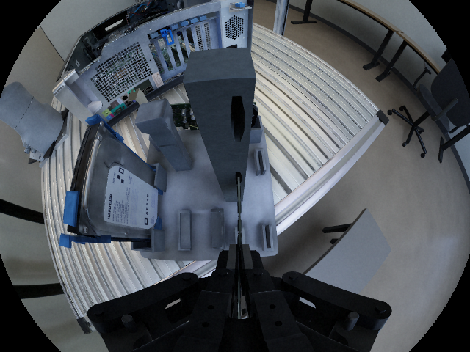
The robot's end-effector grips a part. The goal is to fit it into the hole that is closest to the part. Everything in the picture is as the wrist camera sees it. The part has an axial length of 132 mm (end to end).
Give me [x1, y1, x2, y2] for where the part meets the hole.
[160, 150, 320, 310]
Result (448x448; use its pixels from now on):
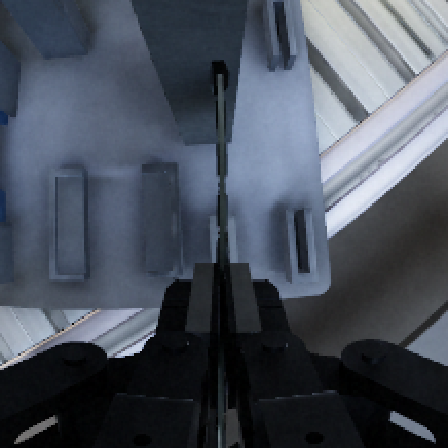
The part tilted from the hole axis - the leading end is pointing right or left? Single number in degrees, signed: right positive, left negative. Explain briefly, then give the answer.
Leading end at (220, 88)
50 mm back along its center line: (220, 250)
If it were straight, that would be at (229, 250)
The difference has a component of 8.8 px left
At about 3.41 px/mm, that's 8.8 / 3.41 = 2.6 mm
Its tail end leans asin(2.6 / 50) = 3° that way, so its leading end points right
Answer: 3
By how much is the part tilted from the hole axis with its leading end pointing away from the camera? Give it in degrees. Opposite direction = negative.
-2
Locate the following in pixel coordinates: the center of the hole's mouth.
(219, 79)
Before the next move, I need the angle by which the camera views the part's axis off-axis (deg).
74
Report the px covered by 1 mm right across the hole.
3.2
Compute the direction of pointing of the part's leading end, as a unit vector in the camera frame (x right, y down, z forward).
[0.00, -0.95, 0.30]
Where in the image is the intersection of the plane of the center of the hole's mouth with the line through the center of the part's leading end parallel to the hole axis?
(219, 82)
